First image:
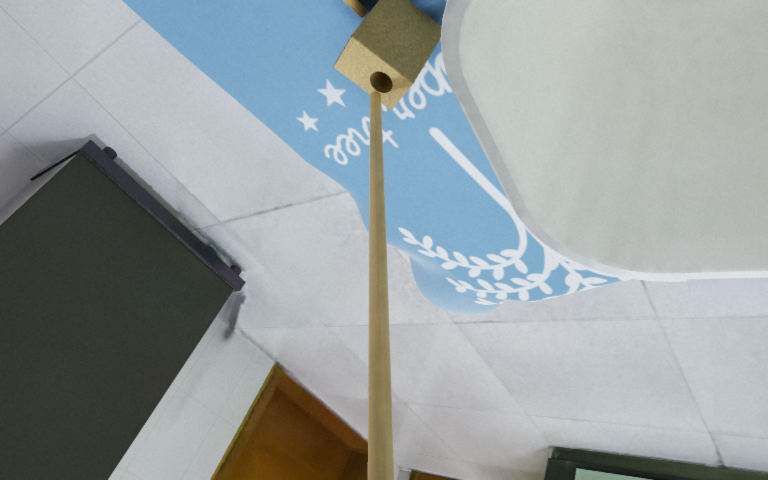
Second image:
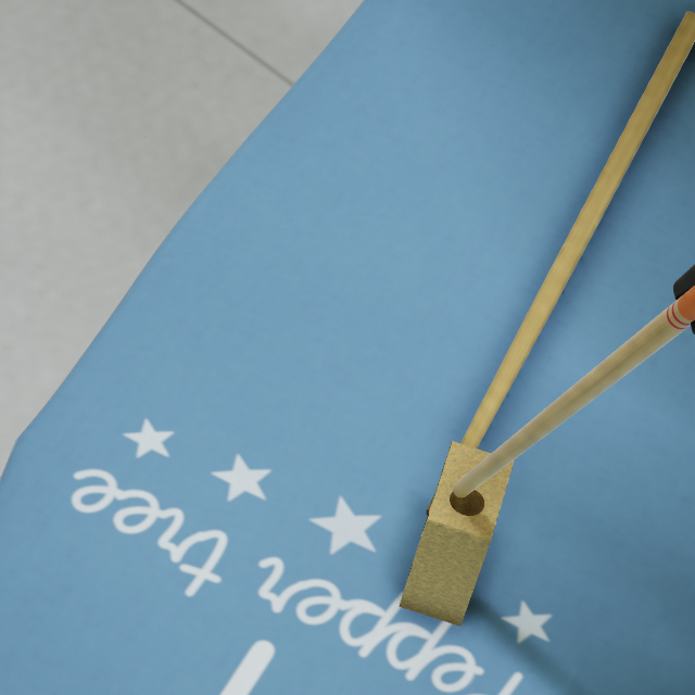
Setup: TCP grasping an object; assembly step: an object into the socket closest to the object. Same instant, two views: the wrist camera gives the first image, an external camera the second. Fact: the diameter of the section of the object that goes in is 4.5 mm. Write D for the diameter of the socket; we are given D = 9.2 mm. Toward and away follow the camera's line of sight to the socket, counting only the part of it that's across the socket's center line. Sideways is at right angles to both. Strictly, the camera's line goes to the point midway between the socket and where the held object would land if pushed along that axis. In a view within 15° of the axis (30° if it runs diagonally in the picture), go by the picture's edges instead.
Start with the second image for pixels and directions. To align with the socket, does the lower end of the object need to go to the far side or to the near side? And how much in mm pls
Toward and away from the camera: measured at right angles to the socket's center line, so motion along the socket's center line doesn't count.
far side, 1 mm

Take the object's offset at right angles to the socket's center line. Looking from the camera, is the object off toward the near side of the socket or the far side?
Near side

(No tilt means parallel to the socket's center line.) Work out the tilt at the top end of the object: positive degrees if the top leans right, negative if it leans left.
+13°

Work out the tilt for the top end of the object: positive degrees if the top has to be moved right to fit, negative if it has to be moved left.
-13°
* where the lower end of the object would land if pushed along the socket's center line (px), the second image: (456, 501)
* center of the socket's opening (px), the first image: (381, 82)
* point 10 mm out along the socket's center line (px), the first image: (370, 97)
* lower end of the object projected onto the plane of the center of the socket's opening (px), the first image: (380, 88)
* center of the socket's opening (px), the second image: (467, 501)

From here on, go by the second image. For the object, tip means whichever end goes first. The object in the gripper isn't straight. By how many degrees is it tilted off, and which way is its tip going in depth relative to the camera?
19°, tip away from the camera

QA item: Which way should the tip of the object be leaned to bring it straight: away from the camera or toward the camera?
The tip should be leaned 19° toward the camera.
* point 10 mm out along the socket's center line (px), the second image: (475, 477)
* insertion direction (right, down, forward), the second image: [-0.17, 0.64, 0.75]
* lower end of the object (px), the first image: (375, 95)
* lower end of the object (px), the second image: (460, 490)
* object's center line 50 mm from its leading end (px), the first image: (377, 190)
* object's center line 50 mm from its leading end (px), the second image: (525, 438)

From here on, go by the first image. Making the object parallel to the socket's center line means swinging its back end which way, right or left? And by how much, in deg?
left, 20 degrees

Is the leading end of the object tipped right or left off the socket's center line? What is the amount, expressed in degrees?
left, 20 degrees

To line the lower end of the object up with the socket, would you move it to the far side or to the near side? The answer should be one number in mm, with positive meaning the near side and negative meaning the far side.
3

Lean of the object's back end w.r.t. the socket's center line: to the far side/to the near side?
near side

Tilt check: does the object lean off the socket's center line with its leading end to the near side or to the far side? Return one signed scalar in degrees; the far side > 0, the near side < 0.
12
